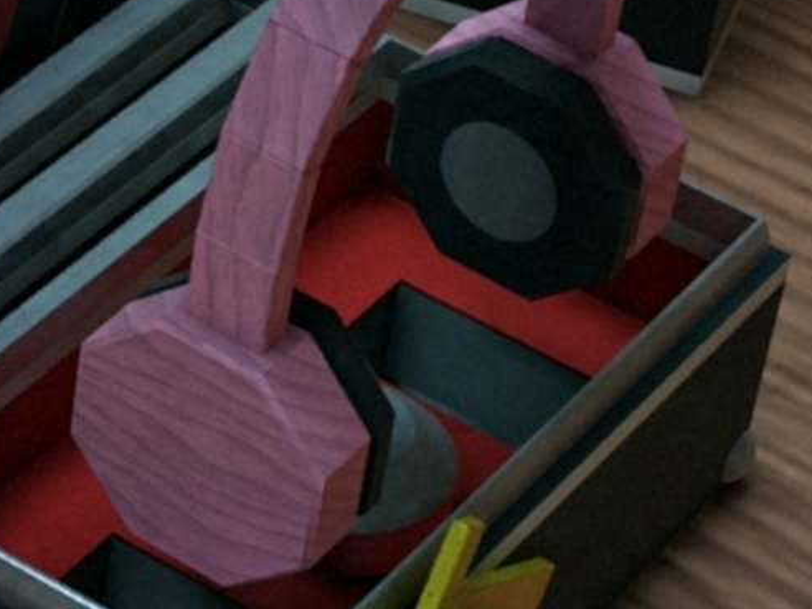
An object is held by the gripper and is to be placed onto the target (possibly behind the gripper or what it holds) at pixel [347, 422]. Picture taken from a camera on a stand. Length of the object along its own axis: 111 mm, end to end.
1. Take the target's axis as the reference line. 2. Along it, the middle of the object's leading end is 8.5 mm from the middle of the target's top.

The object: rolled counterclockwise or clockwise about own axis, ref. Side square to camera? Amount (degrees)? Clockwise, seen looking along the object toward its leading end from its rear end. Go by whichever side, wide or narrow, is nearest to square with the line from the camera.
27° clockwise
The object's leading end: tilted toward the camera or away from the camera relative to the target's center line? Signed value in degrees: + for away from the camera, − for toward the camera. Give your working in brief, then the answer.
Leading end at (371, 382)
50 mm back along its center line: (415, 142)
If it were straight, that would be at (413, 134)
The difference has a component of 6.9 px toward the camera
At about 3.92 px/mm, that's 6.9 / 3.92 = 1.8 mm
Its rear end leans asin(1.8 / 50) = 2° that way, so its leading end points away from the camera
Final answer: 2
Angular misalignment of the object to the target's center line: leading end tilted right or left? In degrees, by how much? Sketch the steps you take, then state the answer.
Leading end at (371, 382)
50 mm back along its center line: (415, 142)
If it were straight, that would be at (413, 134)
The difference has a component of 2.4 px right
At about 6.56 px/mm, that's 2.4 / 6.56 = 0.4 mm
Its rear end leans asin(0.4 / 50) = 0° that way
Final answer: 0°
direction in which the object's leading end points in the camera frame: [-0.13, 0.75, 0.65]
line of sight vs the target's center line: 49°
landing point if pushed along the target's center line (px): (365, 422)
